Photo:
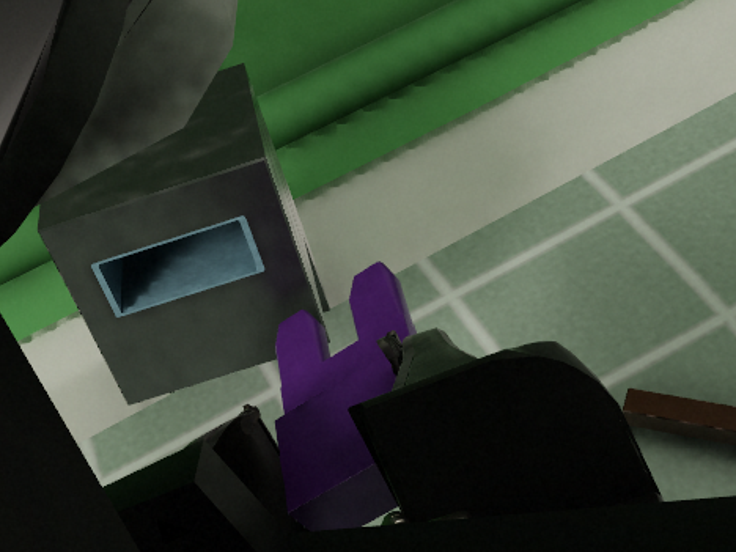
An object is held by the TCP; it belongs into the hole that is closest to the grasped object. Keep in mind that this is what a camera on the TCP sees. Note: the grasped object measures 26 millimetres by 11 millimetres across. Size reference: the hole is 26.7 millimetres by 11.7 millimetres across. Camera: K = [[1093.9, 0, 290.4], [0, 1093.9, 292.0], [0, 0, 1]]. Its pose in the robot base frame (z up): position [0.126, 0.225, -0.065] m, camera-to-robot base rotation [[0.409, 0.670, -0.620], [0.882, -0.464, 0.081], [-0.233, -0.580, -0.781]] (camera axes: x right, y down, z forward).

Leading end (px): (332, 297)
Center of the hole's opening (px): (179, 267)
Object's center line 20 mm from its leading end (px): (349, 370)
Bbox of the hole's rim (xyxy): [97, 219, 258, 313]
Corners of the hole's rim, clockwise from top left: (97, 264), (238, 219), (258, 270), (121, 313)
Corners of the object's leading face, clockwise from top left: (274, 323), (380, 256), (392, 269), (287, 335)
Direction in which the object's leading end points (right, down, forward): [-0.11, -0.62, 0.77]
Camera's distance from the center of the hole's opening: 20.0 cm
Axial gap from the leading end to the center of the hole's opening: 4.2 mm
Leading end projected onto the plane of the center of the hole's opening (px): (329, 284)
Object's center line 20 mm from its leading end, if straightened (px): (351, 364)
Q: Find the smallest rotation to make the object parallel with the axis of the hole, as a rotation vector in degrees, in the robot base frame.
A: [-1, -3, 2]
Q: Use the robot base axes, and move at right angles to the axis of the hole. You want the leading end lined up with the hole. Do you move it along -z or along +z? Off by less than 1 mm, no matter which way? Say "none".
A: +z
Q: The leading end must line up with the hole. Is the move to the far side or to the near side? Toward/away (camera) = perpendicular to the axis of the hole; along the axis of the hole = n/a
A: Near side
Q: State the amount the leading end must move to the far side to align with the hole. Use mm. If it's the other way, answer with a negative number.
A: -9.6
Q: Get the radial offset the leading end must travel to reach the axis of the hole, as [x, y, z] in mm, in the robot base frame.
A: [-9.2, -23.4, 13.1]
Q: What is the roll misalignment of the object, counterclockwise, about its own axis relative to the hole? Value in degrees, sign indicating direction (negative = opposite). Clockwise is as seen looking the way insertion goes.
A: 20
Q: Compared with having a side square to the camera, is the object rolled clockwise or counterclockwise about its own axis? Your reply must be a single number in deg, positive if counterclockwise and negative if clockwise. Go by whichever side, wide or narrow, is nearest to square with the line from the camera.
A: 25
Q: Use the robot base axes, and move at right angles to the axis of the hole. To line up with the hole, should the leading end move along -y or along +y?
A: -y
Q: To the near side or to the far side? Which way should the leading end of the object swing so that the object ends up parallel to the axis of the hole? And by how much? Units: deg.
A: 4 degrees to the far side
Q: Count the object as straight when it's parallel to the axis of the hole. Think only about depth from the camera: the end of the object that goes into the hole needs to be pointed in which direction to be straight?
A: Away from the camera
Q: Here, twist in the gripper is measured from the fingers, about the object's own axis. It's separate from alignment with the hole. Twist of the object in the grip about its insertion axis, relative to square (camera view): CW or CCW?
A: CCW
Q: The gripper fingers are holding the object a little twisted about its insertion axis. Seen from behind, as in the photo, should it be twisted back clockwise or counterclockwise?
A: Clockwise
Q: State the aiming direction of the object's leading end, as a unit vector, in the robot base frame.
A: [-0.94, 0.25, -0.22]
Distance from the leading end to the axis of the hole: 28.4 mm
